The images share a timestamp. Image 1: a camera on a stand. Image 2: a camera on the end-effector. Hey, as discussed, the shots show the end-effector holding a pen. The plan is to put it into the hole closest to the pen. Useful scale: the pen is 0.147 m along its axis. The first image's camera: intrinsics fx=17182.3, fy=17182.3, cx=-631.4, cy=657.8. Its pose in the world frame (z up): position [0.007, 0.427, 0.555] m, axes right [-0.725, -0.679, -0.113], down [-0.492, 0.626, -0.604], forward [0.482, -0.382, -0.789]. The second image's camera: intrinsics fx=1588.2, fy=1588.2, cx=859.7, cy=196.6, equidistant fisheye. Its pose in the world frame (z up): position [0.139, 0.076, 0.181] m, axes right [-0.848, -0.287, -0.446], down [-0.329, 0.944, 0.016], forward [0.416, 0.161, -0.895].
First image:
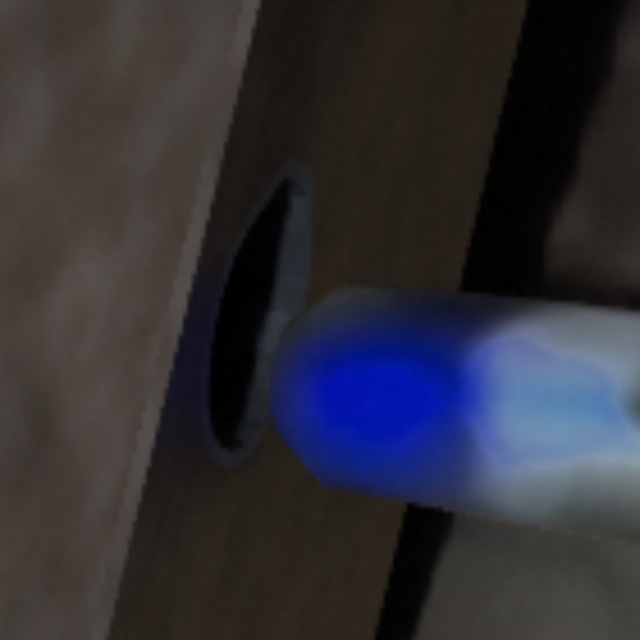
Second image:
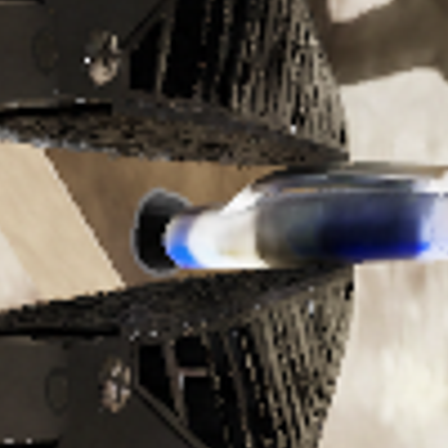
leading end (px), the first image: (295,378)
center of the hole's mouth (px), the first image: (256,325)
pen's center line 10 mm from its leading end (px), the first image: (537,414)
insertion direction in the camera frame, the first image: [-0.92, -0.23, 0.31]
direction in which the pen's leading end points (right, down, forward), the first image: [-0.90, -0.14, 0.40]
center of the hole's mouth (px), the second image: (165,234)
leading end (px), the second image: (184,236)
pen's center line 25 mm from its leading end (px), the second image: (283,230)
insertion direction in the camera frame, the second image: [-0.89, 0.04, 0.45]
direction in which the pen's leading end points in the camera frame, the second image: [-0.83, 0.05, 0.56]
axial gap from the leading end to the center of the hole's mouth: 2 mm
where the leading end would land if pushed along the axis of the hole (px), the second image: (178,236)
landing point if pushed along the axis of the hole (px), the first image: (257,369)
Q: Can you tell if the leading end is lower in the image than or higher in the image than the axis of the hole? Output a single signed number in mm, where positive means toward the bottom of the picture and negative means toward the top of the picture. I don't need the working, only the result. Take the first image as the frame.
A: +2
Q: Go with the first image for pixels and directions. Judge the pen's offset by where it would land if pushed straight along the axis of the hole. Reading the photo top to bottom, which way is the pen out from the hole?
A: Toward the bottom
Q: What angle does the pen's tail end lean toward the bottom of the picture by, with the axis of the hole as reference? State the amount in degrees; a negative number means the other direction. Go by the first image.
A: -5
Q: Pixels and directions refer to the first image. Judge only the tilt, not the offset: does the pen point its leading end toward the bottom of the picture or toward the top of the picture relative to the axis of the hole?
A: down
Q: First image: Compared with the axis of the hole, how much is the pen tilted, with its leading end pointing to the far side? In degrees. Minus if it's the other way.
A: +6
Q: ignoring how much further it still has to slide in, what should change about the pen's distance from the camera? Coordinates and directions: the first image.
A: make it closer
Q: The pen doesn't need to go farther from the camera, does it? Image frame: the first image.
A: No, it doesn't.
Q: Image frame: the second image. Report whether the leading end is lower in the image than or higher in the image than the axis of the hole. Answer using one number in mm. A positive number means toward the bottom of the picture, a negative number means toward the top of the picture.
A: 0
